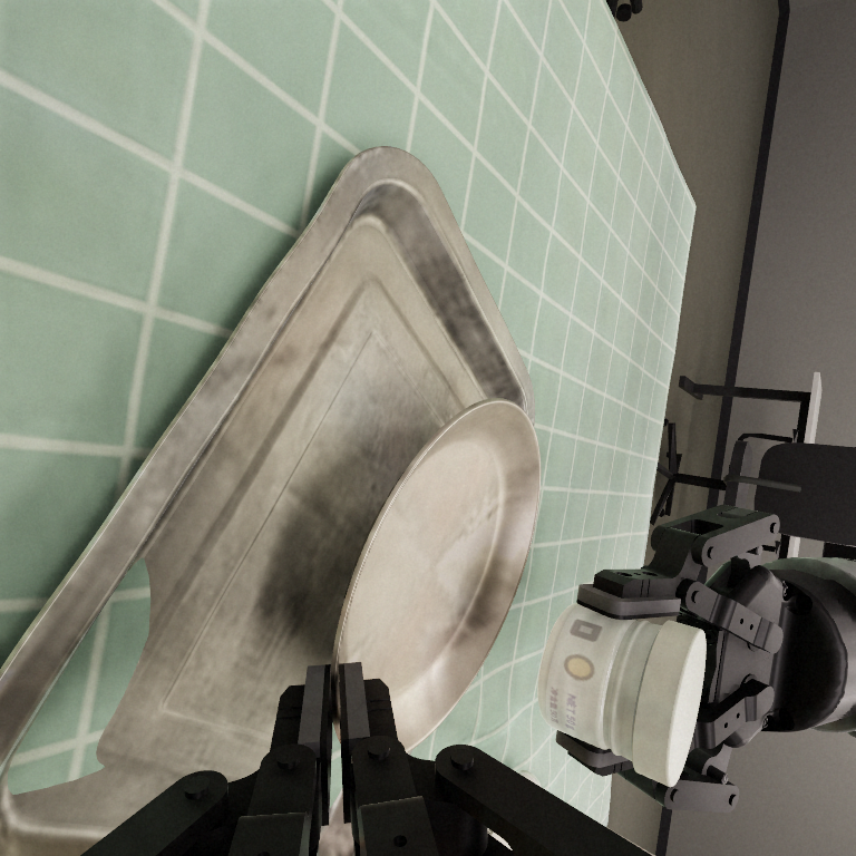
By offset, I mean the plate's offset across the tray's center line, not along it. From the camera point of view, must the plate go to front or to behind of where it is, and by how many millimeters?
To front, 23.5 mm
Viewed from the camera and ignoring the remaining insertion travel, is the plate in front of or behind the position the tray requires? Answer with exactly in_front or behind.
behind
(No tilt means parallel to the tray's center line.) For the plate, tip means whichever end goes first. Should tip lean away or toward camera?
away
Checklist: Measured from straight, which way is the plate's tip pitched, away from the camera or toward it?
The tip is pitched 5° toward the camera.
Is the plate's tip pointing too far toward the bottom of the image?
No
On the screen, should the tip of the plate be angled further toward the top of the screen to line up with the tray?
No
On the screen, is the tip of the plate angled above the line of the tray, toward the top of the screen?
Yes
